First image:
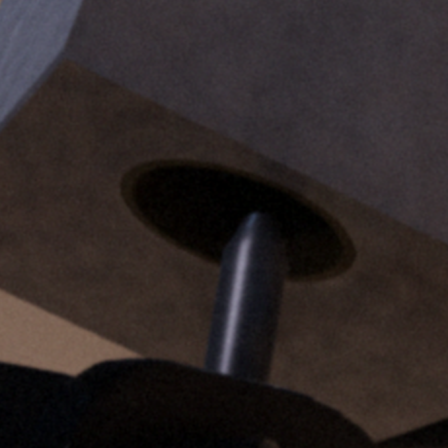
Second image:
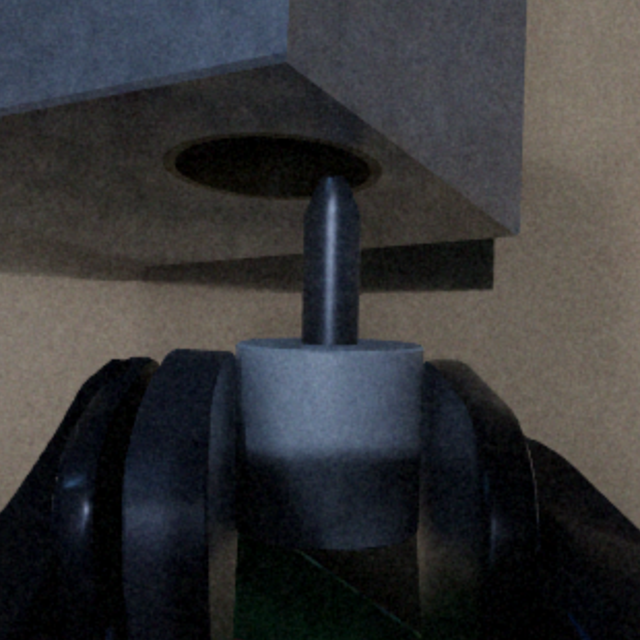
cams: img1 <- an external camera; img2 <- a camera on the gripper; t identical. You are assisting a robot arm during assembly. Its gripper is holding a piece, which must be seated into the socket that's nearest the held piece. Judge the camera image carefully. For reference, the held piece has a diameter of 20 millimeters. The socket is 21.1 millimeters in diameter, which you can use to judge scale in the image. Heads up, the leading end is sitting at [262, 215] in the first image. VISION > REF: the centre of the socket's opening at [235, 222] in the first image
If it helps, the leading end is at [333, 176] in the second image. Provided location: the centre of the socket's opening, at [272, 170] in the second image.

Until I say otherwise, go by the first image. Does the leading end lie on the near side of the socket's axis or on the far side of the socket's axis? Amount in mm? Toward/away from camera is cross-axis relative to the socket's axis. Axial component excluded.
Near side, 7.1 mm
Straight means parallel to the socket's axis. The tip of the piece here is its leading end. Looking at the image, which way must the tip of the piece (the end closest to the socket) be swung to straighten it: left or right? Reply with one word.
right
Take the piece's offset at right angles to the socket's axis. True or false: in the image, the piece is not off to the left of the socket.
True
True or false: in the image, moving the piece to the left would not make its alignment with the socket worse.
True
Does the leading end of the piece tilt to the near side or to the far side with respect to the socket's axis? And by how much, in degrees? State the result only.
Near side, 7°
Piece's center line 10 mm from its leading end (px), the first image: [245, 319]
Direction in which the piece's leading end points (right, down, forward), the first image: [0.20, -0.94, 0.28]
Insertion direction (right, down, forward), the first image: [0.36, -0.85, 0.38]
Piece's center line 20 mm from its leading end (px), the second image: [329, 367]
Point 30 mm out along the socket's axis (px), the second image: [260, 448]
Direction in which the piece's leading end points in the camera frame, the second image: [0.02, -0.99, -0.14]
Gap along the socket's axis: 1.5 mm
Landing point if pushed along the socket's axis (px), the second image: [333, 162]
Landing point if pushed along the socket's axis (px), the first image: [267, 201]
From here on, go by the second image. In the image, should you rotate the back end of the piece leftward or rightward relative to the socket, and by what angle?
Leftward, 2°
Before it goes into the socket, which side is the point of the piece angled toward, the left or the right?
It's angled toward the left.
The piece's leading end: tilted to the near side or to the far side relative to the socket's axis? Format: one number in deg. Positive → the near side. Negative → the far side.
12
